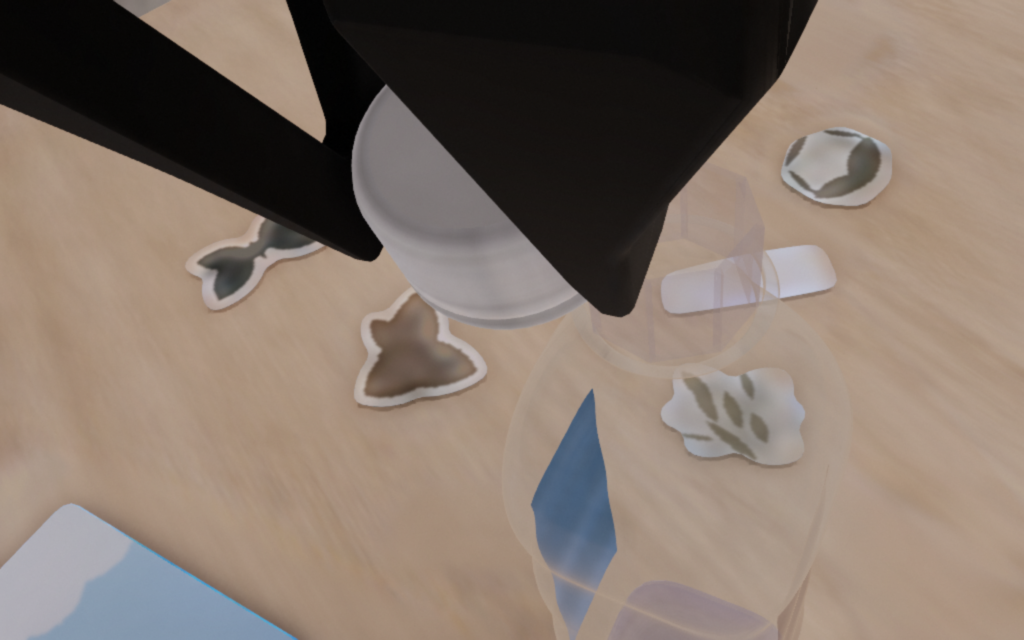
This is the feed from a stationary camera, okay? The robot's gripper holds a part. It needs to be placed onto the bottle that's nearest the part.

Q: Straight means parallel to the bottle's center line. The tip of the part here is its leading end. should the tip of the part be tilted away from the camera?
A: no

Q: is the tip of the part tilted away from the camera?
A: yes

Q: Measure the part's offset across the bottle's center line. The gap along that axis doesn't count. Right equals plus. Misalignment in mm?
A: -20 mm

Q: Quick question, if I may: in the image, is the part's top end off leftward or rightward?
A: It is off 4.8° leftward.

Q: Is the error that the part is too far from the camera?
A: No

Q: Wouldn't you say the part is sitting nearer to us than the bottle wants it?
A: Yes
